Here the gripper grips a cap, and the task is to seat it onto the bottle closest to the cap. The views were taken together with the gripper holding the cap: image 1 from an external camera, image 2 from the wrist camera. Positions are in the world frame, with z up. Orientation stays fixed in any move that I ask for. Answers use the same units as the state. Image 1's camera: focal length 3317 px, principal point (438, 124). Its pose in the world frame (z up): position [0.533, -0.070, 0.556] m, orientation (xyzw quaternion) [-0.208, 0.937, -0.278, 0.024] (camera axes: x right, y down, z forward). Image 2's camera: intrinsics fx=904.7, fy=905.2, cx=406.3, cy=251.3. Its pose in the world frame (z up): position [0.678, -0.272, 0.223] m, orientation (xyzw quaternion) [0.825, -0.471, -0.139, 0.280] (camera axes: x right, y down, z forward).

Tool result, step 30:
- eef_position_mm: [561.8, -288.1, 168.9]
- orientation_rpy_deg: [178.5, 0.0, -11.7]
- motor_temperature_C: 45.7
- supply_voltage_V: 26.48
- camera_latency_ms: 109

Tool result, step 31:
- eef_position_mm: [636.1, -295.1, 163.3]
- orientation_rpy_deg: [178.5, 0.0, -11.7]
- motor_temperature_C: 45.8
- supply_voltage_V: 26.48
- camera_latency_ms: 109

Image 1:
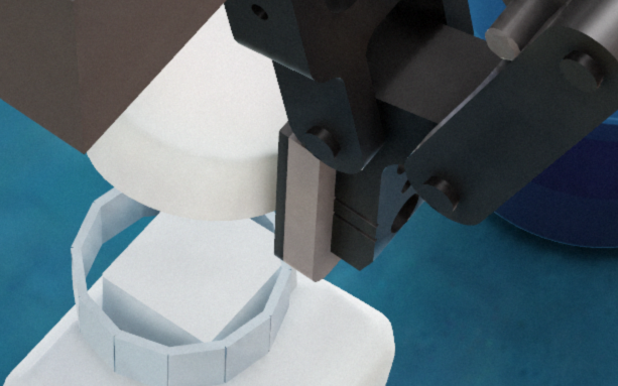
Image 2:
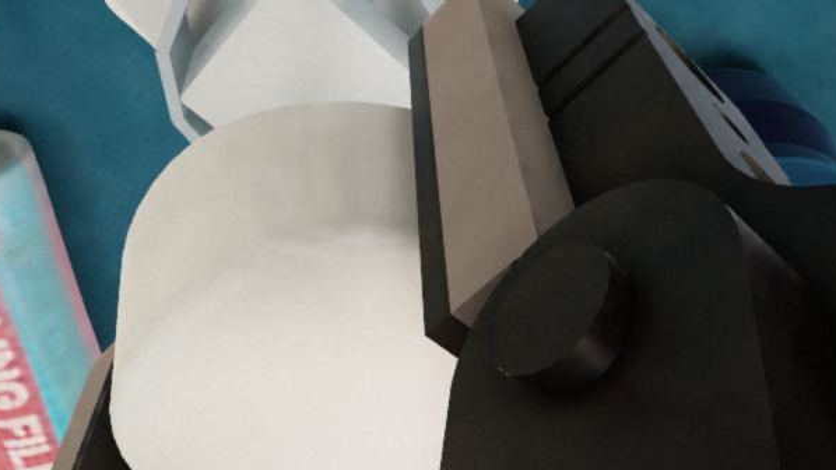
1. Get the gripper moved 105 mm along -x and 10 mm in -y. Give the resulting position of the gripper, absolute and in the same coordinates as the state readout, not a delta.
[531.1, -305.1, 163.3]
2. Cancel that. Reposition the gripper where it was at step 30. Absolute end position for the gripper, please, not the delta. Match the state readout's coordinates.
[561.8, -288.1, 168.9]
